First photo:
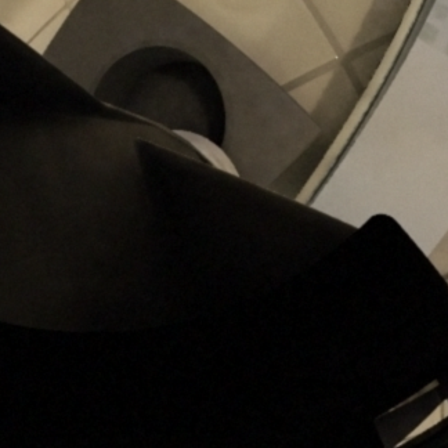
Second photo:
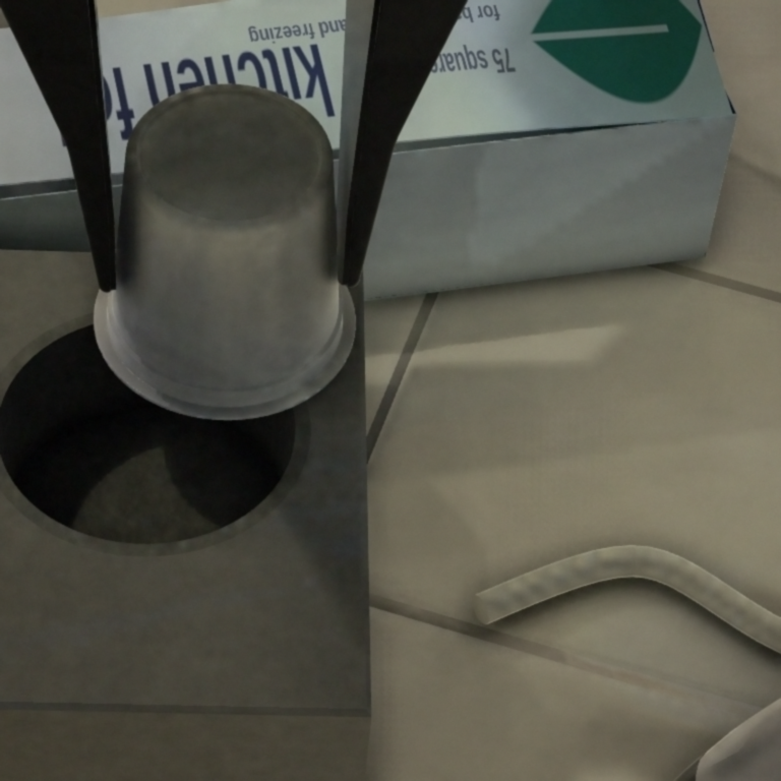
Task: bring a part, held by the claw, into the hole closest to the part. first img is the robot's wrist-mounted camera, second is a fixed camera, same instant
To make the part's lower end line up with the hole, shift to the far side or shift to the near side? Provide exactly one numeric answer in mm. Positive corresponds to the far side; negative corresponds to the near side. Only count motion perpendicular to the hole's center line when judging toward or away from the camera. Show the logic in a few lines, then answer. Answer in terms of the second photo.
The second photo: leading end at (225, 319), hole at (147, 426)
The first photo: leading end at (174, 202), hole at (149, 120)
Let g be the gap along the axis, d the offset away from the second photo's camera, and s the offset to the right in the second photo
s ≈ 14.8 mm
In the second photo it looks 20.8 mm out along the axis: 0.65 g + 0.76 d - 0.02 s = 20.8
In the first photo it looks -11.3 mm out along the axis: 0.46 g - 0.71 d + 0.53 s = -11.3
Solving: g = 0.5 mm, d = 27.3 mm
Answer: -27.3
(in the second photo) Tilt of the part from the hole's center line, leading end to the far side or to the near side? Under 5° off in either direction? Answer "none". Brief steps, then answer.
If it were straight, the part would be seen about 43° from end-on
It's seen about 42° from end-on
Its back end leans 43 - 42 = 1° to the near side, so its leading end points to the far side
Answer: none
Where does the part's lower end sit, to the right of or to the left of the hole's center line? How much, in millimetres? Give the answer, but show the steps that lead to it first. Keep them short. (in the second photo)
Leading end at (225, 319), hole at (147, 426)
Gap along the axis ≈ 0.6 mm
Pushed straight in, it lands at (225, 321)
Its miss has a component of 76.8 px right
Scale that way ≈ 5.19 px/mm
Offset = 76.8 / 5.19 = 14.8 mm
Answer: Right, 14.8 mm
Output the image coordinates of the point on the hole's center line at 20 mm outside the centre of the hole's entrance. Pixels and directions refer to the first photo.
(120, 118)
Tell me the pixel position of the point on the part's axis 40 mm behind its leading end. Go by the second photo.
(229, 176)
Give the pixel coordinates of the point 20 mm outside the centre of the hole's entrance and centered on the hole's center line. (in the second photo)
(146, 355)
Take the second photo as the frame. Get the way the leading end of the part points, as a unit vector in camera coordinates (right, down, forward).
[-0.07, 0.64, 0.76]
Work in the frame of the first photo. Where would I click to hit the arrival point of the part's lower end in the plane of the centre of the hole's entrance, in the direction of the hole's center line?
(174, 201)
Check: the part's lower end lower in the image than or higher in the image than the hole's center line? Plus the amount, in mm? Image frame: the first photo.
Lower, 30.6 mm
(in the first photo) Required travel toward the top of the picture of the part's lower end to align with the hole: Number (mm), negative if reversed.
30.6
